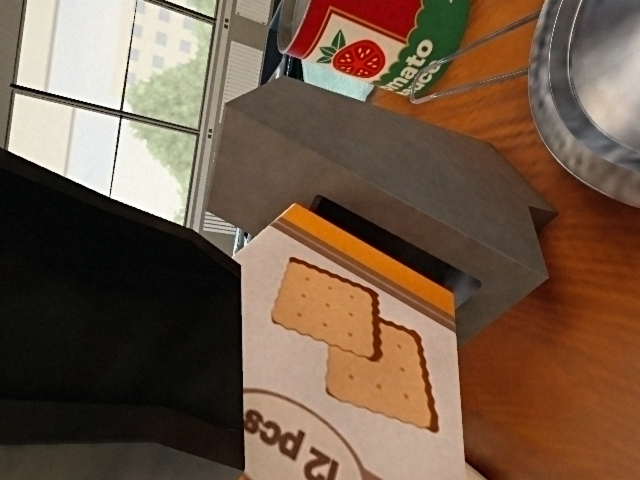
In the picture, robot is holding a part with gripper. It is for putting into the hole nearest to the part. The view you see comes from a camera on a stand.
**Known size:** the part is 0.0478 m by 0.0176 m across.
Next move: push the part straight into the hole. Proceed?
No. Swing the part's tail end 10° away from the camera, pivoting on its leading end. Move the part 5.5 mm right. Then guide it straight in.
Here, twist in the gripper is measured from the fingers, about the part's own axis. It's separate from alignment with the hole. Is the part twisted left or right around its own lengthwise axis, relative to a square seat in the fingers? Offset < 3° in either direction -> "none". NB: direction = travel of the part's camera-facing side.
none
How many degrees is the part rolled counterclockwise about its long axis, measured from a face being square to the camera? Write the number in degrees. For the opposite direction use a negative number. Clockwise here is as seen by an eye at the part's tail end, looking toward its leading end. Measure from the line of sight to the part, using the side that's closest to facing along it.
-9
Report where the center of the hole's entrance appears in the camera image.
[381, 262]
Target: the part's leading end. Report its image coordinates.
[358, 269]
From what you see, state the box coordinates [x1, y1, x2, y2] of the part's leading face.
[273, 199, 455, 334]
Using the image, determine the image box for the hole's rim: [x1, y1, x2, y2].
[293, 192, 484, 324]
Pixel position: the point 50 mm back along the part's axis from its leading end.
[291, 429]
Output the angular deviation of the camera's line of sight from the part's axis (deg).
31°
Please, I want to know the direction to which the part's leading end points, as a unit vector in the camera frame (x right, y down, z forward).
[0.30, -0.41, 0.86]
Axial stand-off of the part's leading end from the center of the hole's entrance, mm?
6.5 mm
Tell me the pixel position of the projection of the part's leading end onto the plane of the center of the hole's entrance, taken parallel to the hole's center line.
[363, 255]
